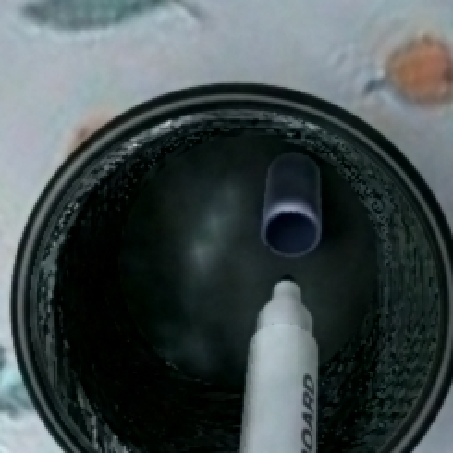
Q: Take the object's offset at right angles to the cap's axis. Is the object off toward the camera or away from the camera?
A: toward the camera
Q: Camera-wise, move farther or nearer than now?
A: Farther
